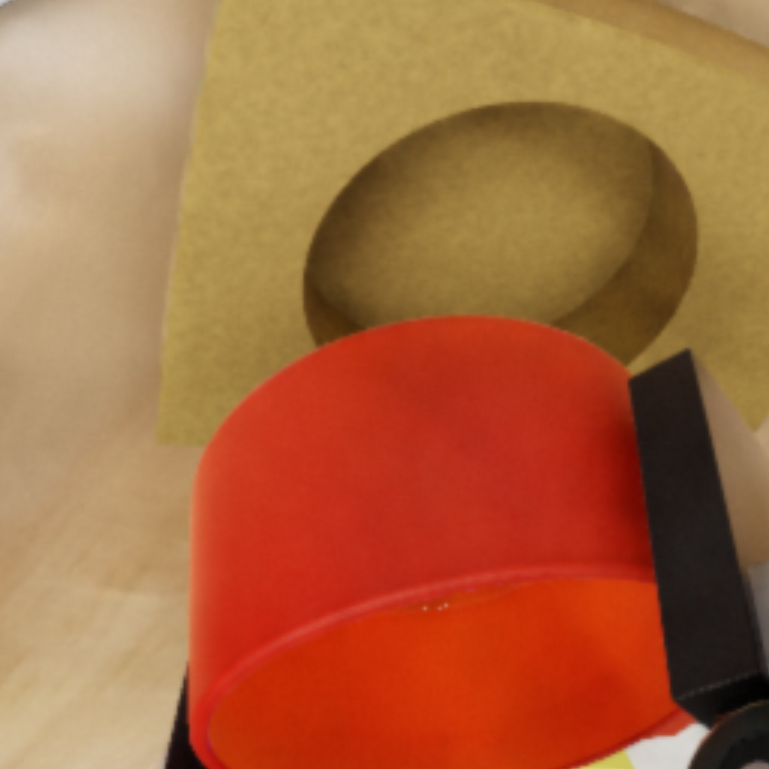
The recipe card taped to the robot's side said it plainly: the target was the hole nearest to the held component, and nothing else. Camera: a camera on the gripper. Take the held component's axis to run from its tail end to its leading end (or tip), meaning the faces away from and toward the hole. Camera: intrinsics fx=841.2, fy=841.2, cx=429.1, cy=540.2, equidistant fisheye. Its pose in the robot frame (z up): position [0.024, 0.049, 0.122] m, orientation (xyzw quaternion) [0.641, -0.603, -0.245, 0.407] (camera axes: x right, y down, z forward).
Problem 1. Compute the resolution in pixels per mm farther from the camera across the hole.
4.8
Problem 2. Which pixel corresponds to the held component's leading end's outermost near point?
(358, 322)
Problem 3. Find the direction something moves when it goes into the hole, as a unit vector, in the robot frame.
[0.00, 0.00, -1.00]
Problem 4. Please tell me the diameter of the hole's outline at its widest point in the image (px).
405
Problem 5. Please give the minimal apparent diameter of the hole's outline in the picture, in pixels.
307
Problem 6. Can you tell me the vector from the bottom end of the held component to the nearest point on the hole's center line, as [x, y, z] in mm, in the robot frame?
[8.0, -17.6, 0.0]
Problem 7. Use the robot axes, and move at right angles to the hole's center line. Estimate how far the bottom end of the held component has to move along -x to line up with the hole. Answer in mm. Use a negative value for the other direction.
-8.0
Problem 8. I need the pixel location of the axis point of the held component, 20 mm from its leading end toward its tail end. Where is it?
(456, 616)
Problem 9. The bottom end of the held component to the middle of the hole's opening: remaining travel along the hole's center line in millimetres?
32.8 mm
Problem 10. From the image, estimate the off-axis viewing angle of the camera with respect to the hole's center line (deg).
41
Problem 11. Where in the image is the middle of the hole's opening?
(508, 283)
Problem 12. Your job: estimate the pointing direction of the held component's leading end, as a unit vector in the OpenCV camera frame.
[-0.17, -0.82, 0.55]
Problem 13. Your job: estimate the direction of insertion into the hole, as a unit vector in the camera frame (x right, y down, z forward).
[-0.18, -0.82, 0.55]
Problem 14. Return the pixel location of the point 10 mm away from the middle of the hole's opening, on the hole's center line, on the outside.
(525, 325)
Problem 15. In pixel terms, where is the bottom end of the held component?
(427, 484)
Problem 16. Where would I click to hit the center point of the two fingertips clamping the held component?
(453, 505)
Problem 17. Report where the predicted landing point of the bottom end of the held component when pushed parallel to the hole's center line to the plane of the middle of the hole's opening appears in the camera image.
(390, 321)
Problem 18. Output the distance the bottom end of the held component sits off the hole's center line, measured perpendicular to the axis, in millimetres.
19.4
